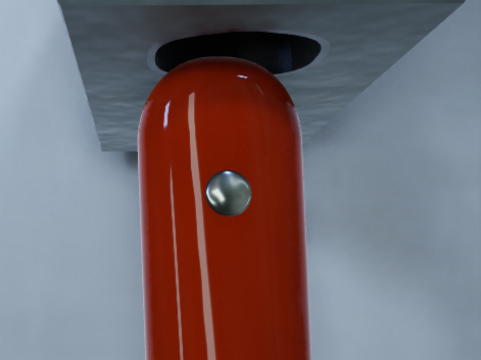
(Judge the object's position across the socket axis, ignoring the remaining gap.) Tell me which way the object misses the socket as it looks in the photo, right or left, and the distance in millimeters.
Left, 2.5 millimeters

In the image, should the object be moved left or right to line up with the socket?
Right

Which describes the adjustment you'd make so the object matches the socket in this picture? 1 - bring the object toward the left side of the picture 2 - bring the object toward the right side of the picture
2

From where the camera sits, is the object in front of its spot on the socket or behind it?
in front

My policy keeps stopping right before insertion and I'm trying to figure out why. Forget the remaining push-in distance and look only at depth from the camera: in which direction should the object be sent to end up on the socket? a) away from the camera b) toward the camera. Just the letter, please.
a
